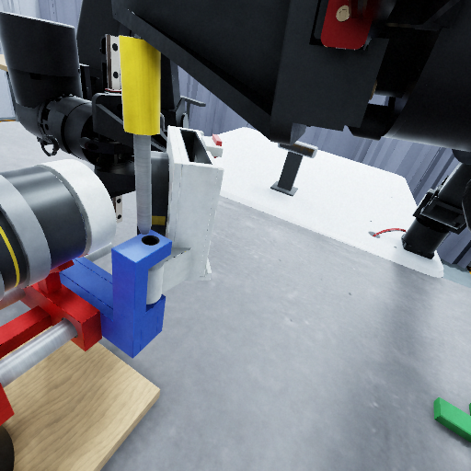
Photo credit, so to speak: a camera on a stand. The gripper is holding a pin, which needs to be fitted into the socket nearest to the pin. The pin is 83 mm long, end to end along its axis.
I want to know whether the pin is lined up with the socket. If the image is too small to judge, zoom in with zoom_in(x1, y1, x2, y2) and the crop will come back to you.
zoom_in(100, 170, 200, 270)
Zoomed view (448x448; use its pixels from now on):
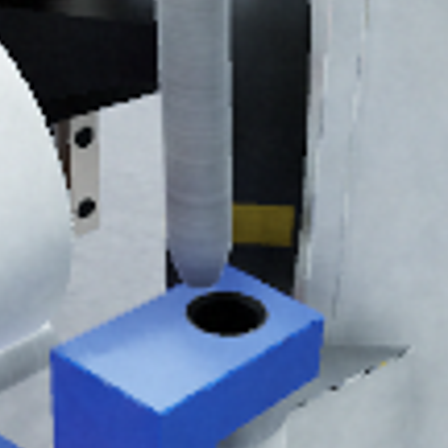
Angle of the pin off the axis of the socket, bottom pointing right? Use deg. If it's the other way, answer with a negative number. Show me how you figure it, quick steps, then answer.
Bottom at (200, 281)
30 mm back along its center line: (193, 36)
If it were straight, that would be at (209, 41)
The difference has a component of 16.3 px left
At about 10.29 px/mm, that's 16.3 / 10.29 = 1.6 mm
Its upper end leans asin(1.6 / 30) = 3° that way, so its bottom points right
Final answer: 3
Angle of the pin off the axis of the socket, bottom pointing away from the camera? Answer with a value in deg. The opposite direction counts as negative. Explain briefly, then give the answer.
Bottom at (200, 281)
30 mm back along its center line: (193, 36)
If it were straight, that would be at (209, 41)
The difference has a component of 3.4 px away from the camera
At about 3.81 px/mm, that's 3.4 / 3.81 = 0.9 mm
Its upper end leans asin(0.9 / 30) = 2° that way, so its bottom points toward the camera
Final answer: -2
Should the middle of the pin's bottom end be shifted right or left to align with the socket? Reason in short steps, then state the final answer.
Bottom at (200, 281), socket at (227, 313)
Gap along the axis ≈ 2.7 mm
Pushed straight in, it lands at (199, 300)
Its miss has a component of 28.1 px left
Scale that way ≈ 9.04 px/mm
Offset = 28.1 / 9.04 = 3.1 mm
Final answer: Right
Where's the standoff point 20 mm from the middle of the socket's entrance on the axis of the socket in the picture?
(235, 162)
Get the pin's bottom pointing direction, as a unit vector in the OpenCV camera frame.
[-0.15, 0.84, 0.52]
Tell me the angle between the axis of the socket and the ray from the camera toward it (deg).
55°
